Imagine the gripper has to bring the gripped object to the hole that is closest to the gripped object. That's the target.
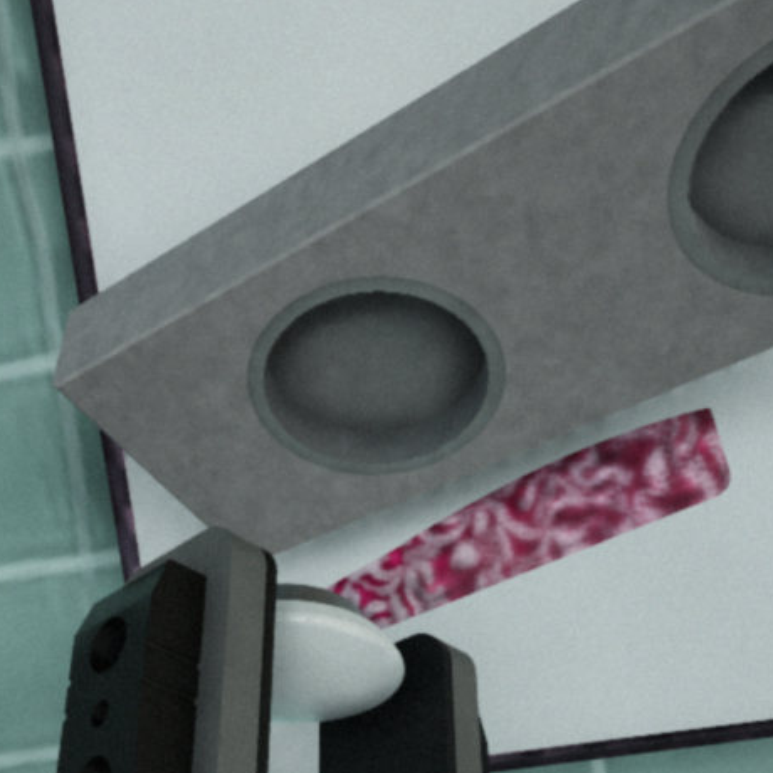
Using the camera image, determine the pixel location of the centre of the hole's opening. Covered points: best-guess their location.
(375, 384)

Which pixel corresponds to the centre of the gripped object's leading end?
(287, 621)

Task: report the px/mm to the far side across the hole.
5.7

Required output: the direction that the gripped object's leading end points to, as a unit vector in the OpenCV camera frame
[0.02, -0.90, 0.43]

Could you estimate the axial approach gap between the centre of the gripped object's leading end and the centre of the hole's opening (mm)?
32.8

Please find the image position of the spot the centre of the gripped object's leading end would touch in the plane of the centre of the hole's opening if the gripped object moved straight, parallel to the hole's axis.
(297, 437)

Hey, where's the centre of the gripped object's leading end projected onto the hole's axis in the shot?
(374, 574)

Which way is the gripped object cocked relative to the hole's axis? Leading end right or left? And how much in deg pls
1.3° left

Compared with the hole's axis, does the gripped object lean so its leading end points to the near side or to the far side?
Near side

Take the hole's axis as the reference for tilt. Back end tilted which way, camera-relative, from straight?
Away from the camera.

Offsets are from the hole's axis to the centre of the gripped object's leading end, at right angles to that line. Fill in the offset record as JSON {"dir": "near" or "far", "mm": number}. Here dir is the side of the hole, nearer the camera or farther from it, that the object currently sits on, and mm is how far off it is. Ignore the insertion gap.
{"dir": "far", "mm": 10.2}

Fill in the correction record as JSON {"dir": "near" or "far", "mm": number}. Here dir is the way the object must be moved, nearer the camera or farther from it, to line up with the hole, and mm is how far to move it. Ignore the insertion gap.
{"dir": "near", "mm": 10.2}

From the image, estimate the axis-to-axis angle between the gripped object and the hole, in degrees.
8.1
